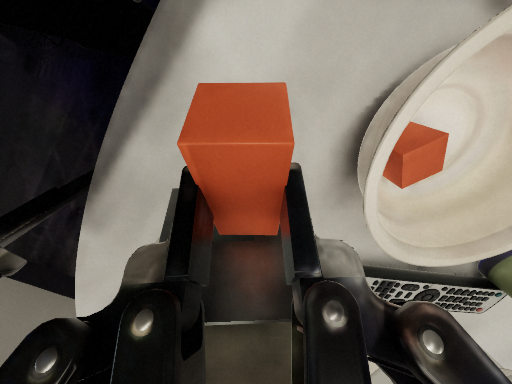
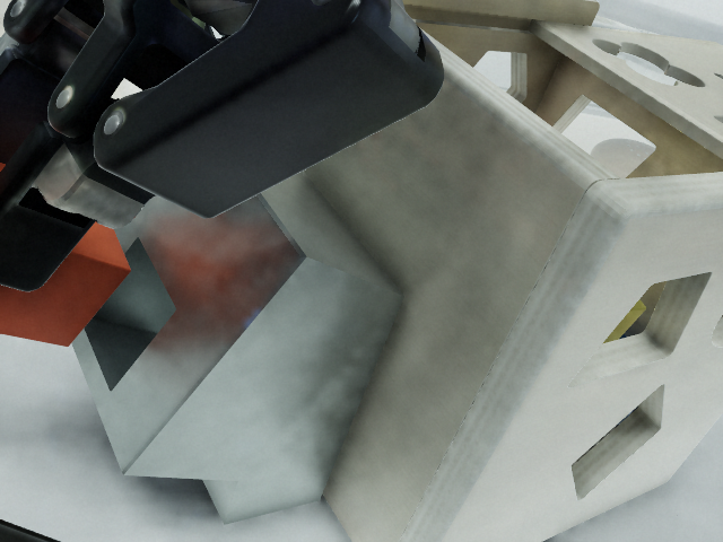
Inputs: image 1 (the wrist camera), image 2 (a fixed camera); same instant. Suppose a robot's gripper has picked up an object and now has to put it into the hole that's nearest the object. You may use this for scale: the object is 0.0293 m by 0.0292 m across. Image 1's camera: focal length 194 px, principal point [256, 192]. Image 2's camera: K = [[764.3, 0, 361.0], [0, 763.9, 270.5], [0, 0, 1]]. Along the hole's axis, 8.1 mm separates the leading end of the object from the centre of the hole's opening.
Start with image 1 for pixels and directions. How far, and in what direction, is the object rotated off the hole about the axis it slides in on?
3 degrees clockwise
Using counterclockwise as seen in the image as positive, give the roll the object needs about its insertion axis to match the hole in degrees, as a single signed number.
3
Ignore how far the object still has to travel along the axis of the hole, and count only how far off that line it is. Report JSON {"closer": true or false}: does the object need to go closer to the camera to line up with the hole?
{"closer": false}
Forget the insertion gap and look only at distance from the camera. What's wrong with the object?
Too close to the camera.
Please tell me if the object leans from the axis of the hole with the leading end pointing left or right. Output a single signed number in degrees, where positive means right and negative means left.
0
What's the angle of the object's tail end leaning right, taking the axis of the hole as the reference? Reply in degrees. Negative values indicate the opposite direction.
0
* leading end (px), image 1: [249, 209]
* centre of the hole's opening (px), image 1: [227, 216]
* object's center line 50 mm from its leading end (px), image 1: [241, 134]
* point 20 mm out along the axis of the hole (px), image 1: [221, 197]
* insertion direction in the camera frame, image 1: [0.02, 0.56, 0.83]
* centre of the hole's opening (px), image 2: [124, 312]
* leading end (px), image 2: [85, 272]
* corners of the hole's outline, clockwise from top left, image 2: [138, 236], [176, 309], [110, 392], [78, 315]
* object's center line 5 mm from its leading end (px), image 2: [69, 267]
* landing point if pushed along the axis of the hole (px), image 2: [111, 279]
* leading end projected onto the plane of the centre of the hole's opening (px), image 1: [249, 216]
